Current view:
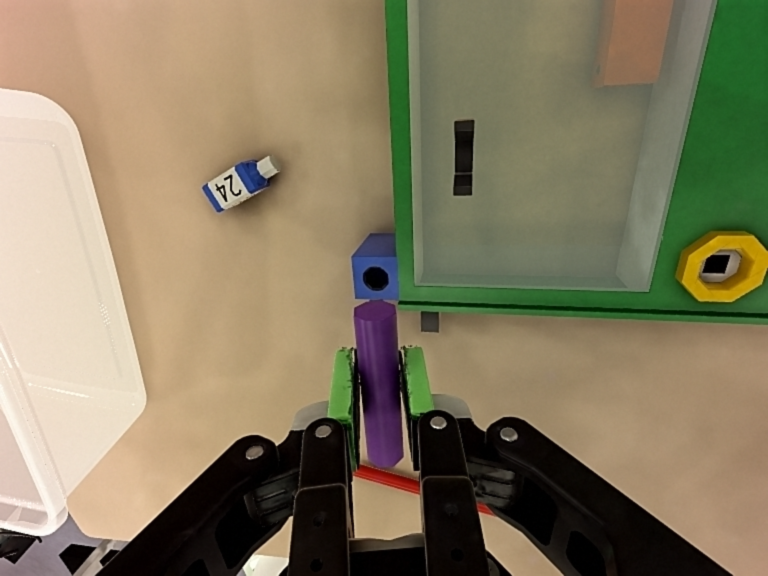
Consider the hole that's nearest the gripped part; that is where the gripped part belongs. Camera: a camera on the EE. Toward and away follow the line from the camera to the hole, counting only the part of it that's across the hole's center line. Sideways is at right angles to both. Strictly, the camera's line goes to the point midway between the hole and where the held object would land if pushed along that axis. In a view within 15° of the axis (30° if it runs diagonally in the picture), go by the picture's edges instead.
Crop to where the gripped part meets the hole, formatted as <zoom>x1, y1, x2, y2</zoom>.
<zoom>340, 250, 440, 350</zoom>
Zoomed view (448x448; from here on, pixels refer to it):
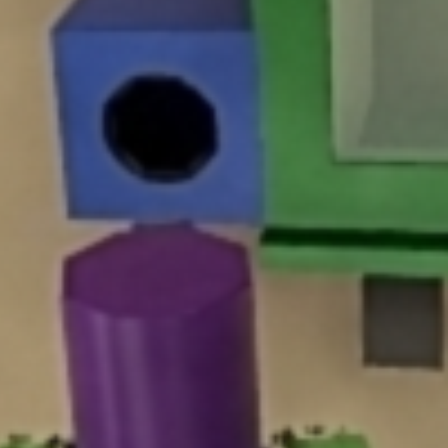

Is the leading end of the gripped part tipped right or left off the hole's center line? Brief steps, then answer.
Leading end at [163, 241]
30 mm back along its center line: [169, 362]
If it were straight, that would be at [105, 361]
The difference has a component of 56.8 px right
At about 9.13 px/mm, that's 56.8 / 9.13 = 6.2 mm
Its tail end leans asin(6.2 / 30) = 12° that way, so its leading end points left
So: Left

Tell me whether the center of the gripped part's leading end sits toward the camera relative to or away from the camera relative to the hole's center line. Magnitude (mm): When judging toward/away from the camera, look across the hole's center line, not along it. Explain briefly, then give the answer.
Leading end at [163, 241], hole at [160, 129]
Gap along the axis ≈ 18.3 mm
Pushed straight in, it lands at [192, 181]
Its miss has a component of 31.2 px away from the camera
Scale that way ≈ 6.7 px/mm
Offset = 31.2 / 6.7 = 4.7 mm
So: Away, 4.7 mm

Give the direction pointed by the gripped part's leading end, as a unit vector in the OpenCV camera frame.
[-0.04, -0.40, 0.91]
